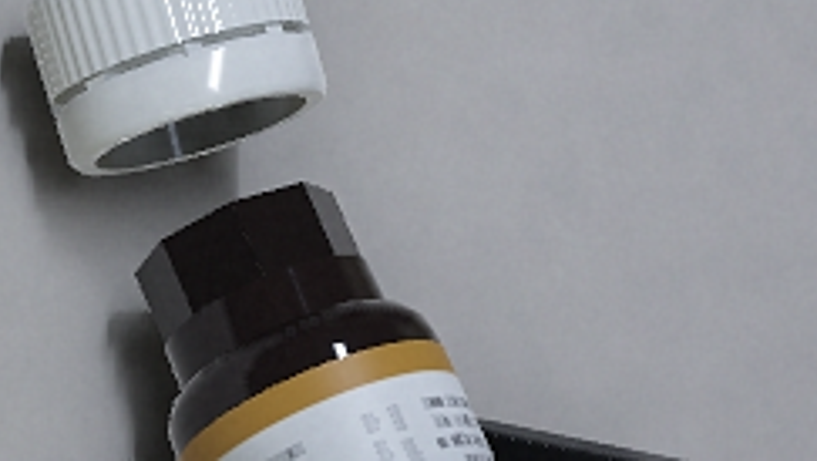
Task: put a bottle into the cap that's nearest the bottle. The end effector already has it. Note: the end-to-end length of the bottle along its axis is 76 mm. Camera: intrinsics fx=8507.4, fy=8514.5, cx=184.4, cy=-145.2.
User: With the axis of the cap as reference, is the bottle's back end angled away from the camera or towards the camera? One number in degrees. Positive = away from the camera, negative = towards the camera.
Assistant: -6
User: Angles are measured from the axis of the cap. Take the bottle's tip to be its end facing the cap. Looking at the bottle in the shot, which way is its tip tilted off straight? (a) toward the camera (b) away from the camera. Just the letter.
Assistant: b
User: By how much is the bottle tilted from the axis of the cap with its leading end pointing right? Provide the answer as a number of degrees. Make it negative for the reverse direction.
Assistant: -7
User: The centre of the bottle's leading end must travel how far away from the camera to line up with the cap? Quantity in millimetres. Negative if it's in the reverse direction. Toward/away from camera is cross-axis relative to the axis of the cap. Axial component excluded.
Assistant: 0
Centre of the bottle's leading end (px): (233, 232)
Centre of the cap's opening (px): (200, 132)
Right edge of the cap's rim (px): (307, 99)
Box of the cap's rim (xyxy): [96, 94, 306, 169]
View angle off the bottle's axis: 75°
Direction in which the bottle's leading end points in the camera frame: [-0.39, -0.87, 0.31]
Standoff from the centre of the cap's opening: 9 mm
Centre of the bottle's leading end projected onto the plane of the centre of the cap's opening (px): (202, 131)
